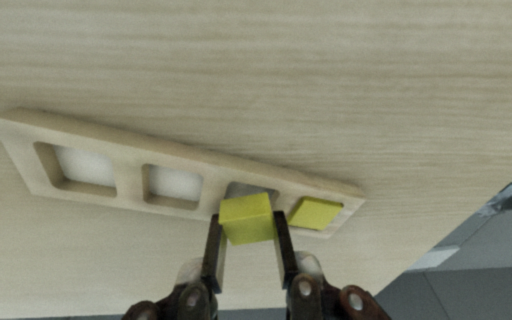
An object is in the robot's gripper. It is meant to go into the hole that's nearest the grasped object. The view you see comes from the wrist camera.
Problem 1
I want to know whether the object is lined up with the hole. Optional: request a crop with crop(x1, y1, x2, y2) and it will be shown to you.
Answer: crop(200, 140, 320, 260)
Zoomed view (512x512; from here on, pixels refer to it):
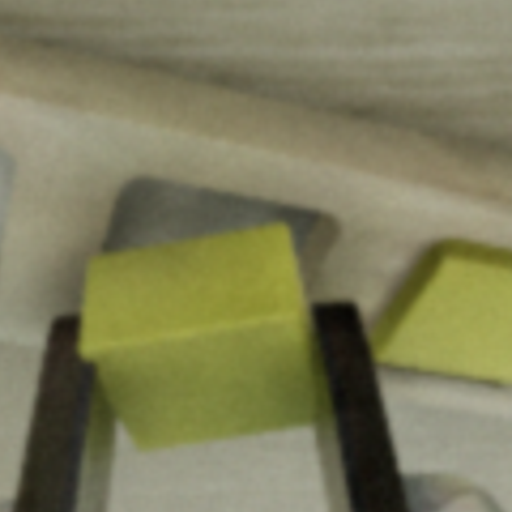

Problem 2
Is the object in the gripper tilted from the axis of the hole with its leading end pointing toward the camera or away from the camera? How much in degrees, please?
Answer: Toward, 3.1°

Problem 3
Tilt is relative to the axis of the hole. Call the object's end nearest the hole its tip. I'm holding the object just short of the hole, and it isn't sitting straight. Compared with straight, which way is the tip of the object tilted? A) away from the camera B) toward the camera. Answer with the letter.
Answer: B

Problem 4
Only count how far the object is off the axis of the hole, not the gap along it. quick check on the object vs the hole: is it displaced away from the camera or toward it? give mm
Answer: away from the camera, 2 mm

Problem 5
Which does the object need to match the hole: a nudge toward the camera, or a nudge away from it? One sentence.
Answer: It needs a nudge toward the camera.

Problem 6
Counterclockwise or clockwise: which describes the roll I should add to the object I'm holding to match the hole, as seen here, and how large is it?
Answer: Clockwise, 29.0°.

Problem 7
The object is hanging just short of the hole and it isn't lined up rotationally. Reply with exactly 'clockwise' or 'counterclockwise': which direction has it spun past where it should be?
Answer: counterclockwise

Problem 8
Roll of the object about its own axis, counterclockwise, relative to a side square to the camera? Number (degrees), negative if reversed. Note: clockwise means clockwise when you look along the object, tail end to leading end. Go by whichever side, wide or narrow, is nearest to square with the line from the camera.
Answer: 11.3

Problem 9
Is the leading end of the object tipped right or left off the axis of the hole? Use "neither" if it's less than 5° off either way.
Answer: neither

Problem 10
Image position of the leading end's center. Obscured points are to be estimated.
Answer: (207, 295)

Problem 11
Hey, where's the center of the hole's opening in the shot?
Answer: (207, 272)

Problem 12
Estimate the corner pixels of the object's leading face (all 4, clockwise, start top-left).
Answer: (86, 253), (286, 218), (313, 331), (141, 360)

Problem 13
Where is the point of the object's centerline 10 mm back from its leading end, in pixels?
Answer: (209, 351)

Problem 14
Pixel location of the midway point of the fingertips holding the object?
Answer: (209, 338)

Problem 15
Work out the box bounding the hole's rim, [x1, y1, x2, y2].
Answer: [78, 171, 349, 352]

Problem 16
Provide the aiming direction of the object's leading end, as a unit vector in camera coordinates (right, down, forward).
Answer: [-0.06, -0.63, 0.78]

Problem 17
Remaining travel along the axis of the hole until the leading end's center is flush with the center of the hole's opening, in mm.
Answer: 3 mm

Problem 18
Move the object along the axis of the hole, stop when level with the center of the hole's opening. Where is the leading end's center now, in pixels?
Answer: (207, 279)

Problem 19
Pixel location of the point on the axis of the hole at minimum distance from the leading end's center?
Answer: (207, 287)
